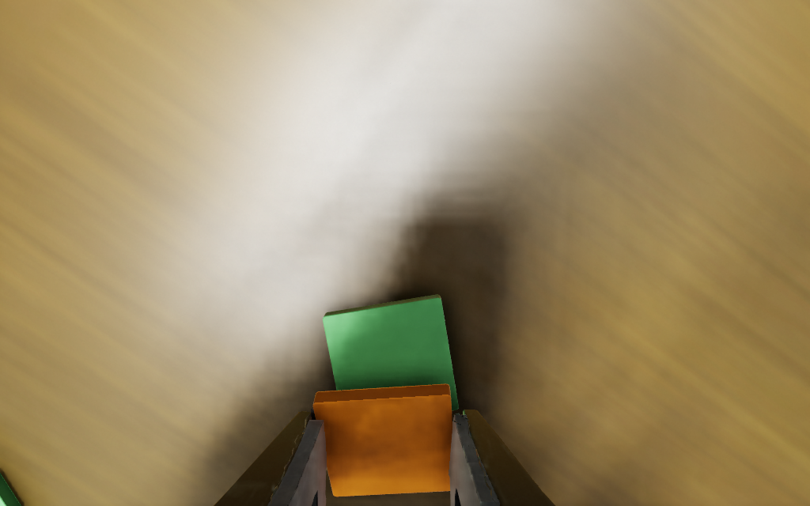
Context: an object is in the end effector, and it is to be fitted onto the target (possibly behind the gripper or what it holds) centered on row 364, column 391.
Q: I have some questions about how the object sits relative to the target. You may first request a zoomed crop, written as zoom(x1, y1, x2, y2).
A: zoom(230, 196, 540, 506)
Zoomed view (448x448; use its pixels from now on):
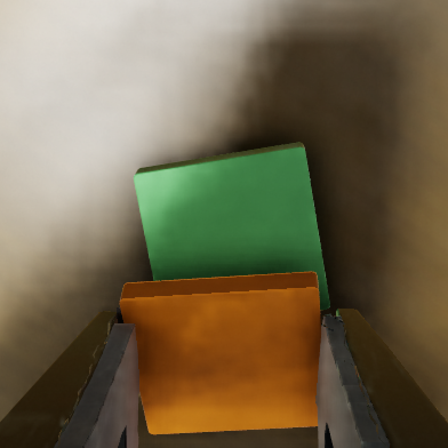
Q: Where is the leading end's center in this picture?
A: (229, 347)
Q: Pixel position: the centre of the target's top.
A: (233, 243)
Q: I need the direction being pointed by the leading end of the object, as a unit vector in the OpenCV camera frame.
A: [0.01, -0.45, 0.89]
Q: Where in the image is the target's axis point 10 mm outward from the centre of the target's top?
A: (230, 271)
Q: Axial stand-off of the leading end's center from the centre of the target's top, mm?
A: 9.0 mm
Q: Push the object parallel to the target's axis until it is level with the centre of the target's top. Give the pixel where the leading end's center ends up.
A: (231, 315)
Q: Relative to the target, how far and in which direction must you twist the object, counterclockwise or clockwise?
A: Twist it 4.5° counterclockwise.
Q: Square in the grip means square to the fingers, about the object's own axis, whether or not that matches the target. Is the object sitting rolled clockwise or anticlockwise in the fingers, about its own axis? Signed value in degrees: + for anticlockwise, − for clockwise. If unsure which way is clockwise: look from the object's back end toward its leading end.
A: 6.4
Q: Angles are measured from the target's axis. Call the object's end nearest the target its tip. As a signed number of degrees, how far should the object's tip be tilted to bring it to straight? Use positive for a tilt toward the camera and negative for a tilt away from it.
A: -17.9°
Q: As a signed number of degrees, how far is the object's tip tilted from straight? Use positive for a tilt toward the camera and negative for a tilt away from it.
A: +17.9°
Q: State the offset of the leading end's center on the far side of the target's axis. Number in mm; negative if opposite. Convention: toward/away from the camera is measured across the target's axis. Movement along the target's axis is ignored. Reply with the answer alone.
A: 11.1
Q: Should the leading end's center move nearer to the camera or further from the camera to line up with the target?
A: Nearer
